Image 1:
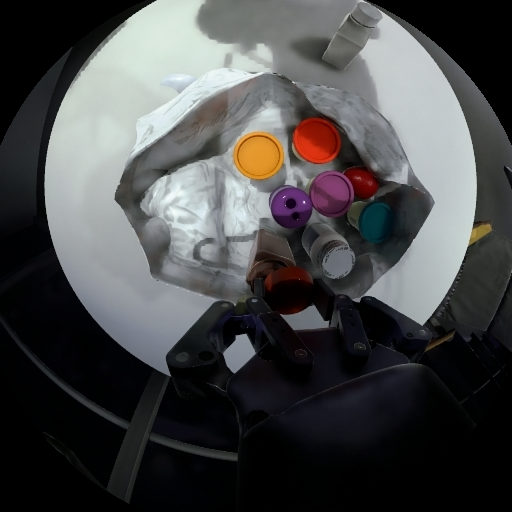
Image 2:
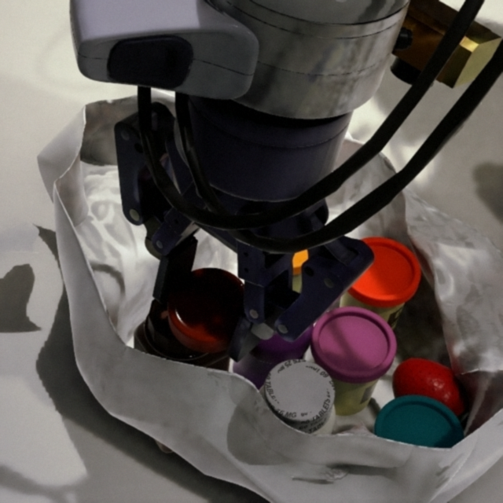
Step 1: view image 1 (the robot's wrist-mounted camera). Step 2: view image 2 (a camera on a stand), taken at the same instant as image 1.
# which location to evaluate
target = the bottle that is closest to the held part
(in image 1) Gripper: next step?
Tilt the held part's tail end 10° nearer to the camera, pivoting on its leading end. Move the held part 15 mm to the left and 1 mm further from the camera. Then slide it straight on.
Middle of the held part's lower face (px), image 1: [288, 286]
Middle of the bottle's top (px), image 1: [271, 286]
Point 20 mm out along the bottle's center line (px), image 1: [272, 299]
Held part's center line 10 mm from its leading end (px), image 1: [289, 294]
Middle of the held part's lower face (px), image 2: [209, 315]
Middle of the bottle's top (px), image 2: [183, 313]
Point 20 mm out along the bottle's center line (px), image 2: [185, 290]
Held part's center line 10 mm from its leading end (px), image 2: [209, 306]
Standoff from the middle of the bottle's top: 7 mm
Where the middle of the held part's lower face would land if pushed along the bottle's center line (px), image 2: [209, 323]
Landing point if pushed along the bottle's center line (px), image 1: [287, 282]
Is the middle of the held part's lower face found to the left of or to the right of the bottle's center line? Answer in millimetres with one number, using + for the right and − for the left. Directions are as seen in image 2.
14
